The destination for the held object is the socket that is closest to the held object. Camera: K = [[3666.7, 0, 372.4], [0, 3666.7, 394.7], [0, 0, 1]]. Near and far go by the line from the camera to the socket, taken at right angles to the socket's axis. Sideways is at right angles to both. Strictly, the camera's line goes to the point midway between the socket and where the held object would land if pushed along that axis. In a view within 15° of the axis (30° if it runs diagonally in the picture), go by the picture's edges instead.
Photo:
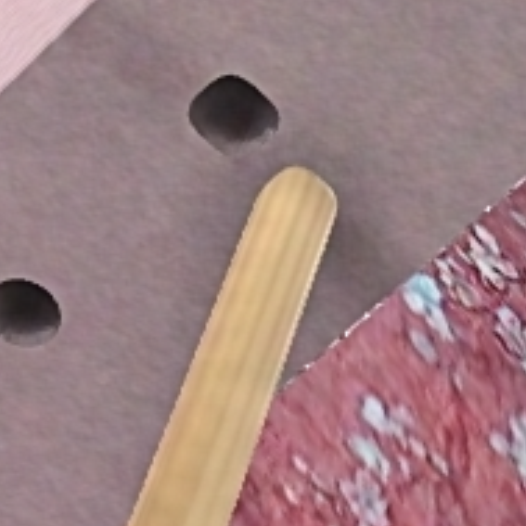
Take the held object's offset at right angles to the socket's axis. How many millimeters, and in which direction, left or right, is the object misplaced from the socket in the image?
8.6 mm, right
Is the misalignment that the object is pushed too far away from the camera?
Yes
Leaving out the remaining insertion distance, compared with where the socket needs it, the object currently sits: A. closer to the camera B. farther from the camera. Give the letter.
B
